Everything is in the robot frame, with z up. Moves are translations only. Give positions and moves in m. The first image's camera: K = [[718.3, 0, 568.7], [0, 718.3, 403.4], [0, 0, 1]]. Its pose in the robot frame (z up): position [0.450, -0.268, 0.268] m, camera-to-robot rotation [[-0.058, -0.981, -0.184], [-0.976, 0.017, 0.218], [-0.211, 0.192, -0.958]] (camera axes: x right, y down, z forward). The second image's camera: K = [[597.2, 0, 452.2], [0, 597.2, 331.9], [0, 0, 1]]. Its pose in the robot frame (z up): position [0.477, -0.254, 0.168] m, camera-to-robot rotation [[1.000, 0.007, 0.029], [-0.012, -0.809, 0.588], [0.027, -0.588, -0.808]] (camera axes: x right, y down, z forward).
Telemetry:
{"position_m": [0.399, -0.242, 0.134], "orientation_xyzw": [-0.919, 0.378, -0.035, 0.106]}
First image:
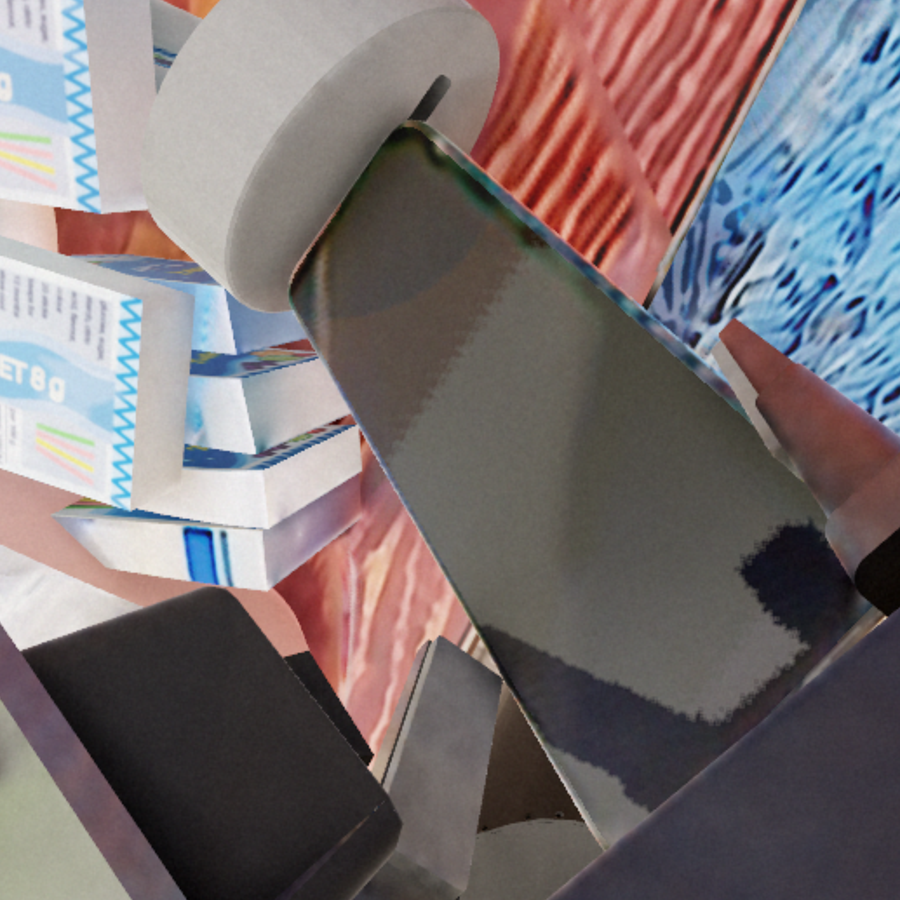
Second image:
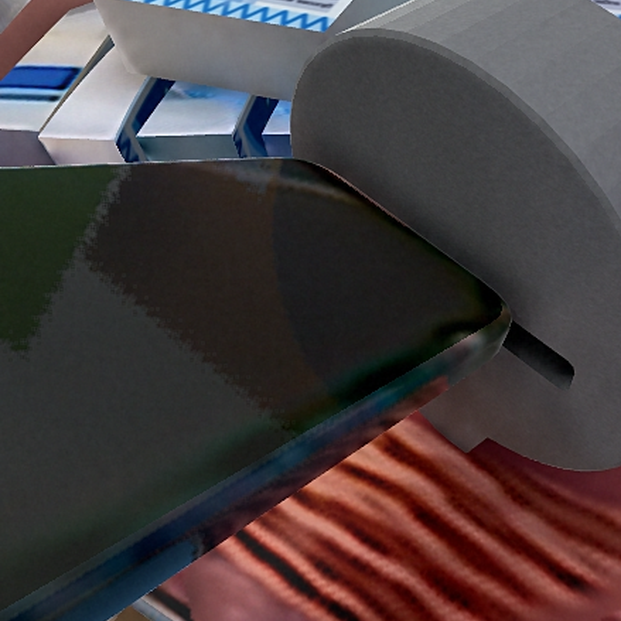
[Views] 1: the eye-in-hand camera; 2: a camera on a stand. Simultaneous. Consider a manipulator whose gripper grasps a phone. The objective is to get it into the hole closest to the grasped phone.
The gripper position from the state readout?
[0.399, -0.242, 0.134]
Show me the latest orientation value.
[-0.919, 0.378, -0.035, 0.106]
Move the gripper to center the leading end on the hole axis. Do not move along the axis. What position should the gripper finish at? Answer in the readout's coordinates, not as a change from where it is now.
[0.406, -0.249, 0.127]
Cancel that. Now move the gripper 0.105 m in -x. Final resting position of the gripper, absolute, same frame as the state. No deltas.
[0.294, -0.242, 0.134]
